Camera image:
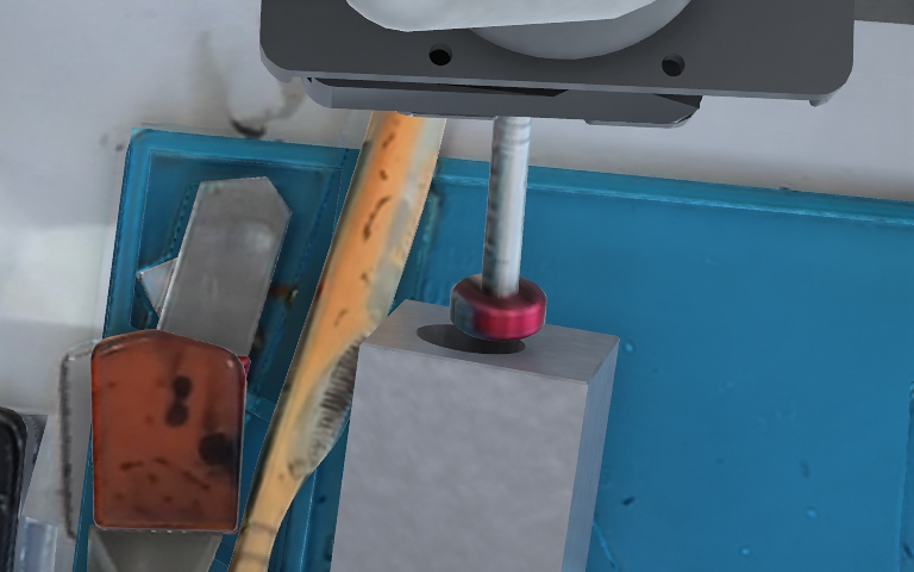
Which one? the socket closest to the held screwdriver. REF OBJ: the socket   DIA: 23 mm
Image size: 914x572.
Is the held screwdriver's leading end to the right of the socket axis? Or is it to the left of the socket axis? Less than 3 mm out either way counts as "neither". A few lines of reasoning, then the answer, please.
Leading end at (496, 322), socket at (470, 339)
Gap along the axis ≈ 3.9 mm
Pushed straight in, it lands at (494, 340)
Its miss has a component of 23.3 px to the right
Scale that way ≈ 4.82 px/mm
Offset = 23.3 / 4.82 = 4.8 mm
Final answer: Right
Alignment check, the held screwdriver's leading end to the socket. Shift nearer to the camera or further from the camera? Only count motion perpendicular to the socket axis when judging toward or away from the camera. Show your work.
Leading end at (496, 322), socket at (470, 339)
Gap along the axis ≈ 3.9 mm
Pushed straight in, it lands at (494, 340)
Its miss has a component of 2.3 px further from the camera
Scale that way ≈ 1.13 px/mm
Offset = 2.3 / 1.13 = 2.0 mm
Final answer: Nearer
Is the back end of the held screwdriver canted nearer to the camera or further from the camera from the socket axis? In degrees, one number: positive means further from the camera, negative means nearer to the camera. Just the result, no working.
-13
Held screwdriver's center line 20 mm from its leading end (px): (503, 234)
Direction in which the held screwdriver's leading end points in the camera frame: [-0.07, 0.90, 0.43]
